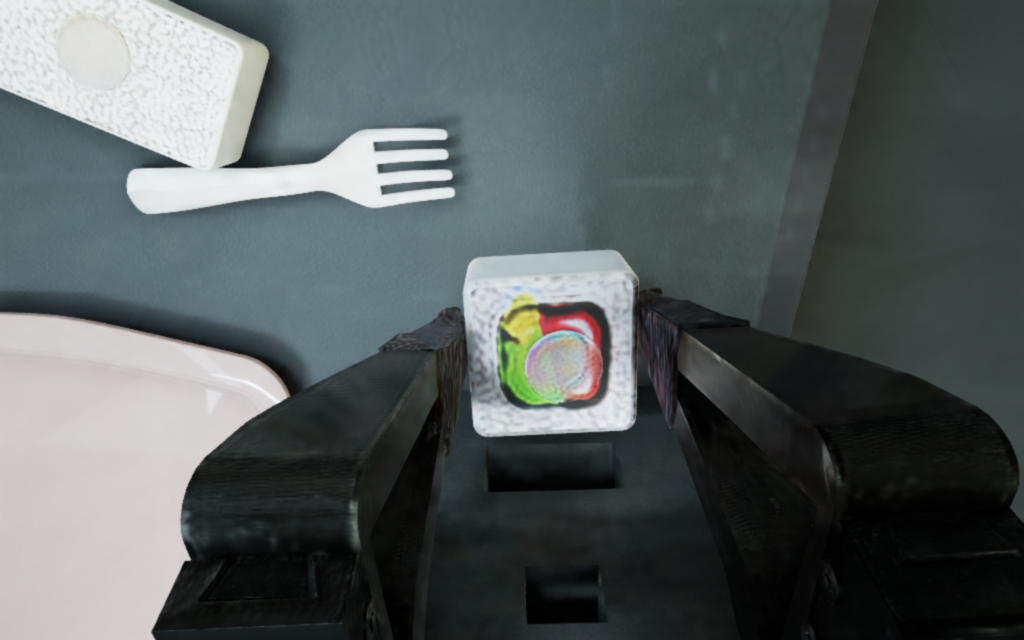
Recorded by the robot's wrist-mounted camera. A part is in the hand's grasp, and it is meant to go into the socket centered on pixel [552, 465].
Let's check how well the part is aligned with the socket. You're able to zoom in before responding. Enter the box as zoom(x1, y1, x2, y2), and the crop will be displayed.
zoom(280, 140, 780, 640)
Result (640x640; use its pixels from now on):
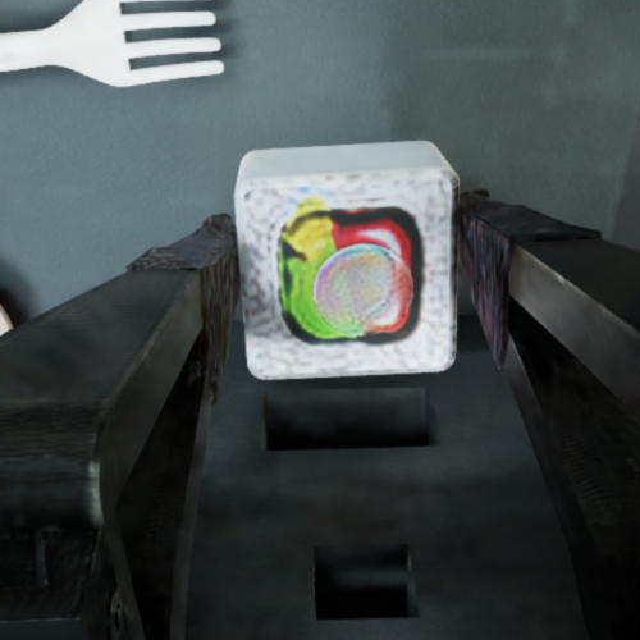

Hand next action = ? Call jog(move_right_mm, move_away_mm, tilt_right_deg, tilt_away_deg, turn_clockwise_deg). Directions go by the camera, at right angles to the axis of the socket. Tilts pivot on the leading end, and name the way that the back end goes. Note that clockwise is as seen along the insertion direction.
jog(-0.1, 18.2, 1, -3, 1)

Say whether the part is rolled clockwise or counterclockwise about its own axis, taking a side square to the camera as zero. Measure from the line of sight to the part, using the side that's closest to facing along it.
Counterclockwise

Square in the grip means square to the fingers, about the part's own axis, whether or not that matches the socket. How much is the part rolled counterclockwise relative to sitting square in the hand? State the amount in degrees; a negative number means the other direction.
0.8

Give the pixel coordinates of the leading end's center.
(348, 353)

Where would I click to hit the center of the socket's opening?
(348, 417)

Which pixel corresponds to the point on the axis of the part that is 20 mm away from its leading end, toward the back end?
(345, 253)

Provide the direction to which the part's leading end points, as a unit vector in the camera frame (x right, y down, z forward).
[0.04, 0.95, 0.31]

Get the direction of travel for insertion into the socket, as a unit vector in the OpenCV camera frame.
[0.03, 0.93, 0.36]

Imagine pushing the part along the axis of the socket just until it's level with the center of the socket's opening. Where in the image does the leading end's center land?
(350, 468)
